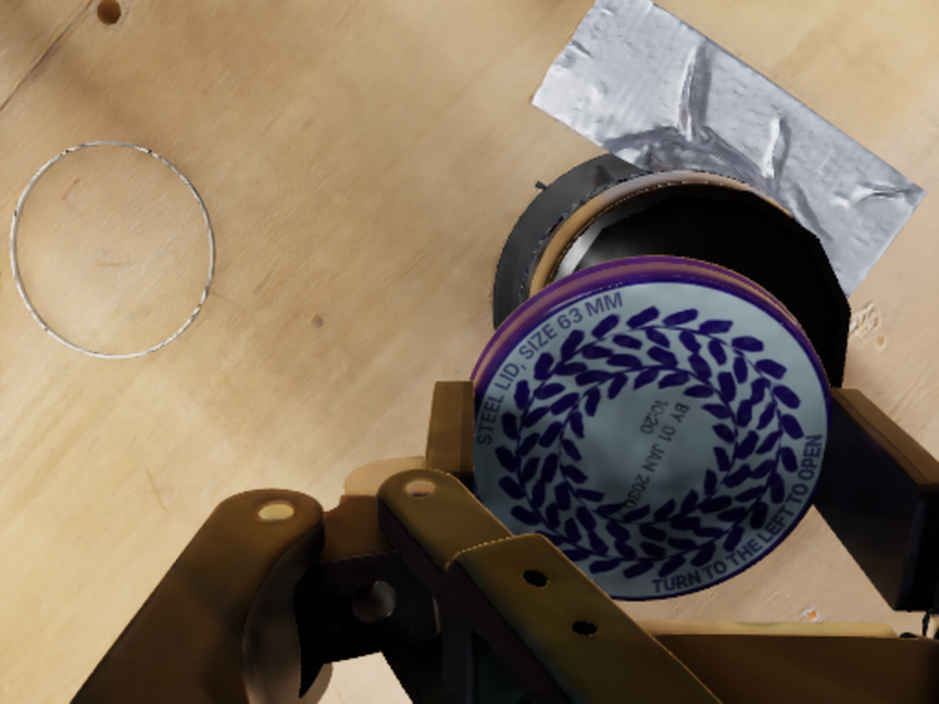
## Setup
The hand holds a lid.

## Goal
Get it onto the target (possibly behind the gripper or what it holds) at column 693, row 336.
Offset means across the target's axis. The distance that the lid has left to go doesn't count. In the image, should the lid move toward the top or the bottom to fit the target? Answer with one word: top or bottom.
top
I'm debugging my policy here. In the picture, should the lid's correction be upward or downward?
Upward
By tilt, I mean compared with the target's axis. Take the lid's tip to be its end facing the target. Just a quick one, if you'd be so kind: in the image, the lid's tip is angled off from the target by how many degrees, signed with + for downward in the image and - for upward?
-16°
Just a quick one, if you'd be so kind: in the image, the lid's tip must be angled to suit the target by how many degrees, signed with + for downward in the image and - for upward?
+16°
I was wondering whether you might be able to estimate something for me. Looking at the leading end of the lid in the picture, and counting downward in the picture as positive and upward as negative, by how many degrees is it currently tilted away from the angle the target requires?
-16°
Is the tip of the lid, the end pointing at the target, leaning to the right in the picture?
No
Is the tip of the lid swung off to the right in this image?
No.
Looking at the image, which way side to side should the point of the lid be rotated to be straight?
Right
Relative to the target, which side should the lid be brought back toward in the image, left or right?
Right
